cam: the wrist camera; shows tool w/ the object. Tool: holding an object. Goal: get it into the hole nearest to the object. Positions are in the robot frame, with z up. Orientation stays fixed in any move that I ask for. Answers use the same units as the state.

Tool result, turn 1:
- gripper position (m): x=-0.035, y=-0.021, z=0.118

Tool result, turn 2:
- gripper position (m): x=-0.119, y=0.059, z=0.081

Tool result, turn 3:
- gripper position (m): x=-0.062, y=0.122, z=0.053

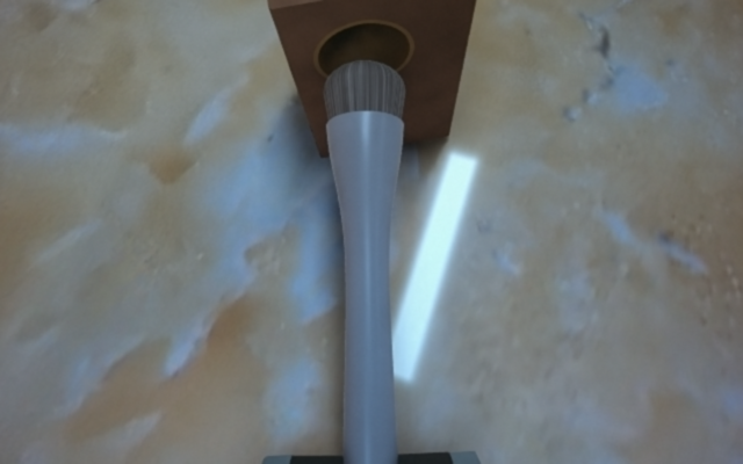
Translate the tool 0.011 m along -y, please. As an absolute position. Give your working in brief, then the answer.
Now at x=-0.062, y=0.122, z=0.053
Move by x=0.000, y=-0.011, z=0.000
x: -0.062 + 0.000 = -0.062
y: 0.122 - 0.011 = 0.111
z: 0.053 + 0.000 = 0.053
Answer: x=-0.062, y=0.111, z=0.053

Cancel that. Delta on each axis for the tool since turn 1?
x=-0.027, y=0.143, z=-0.065

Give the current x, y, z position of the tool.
x=-0.062, y=0.122, z=0.053
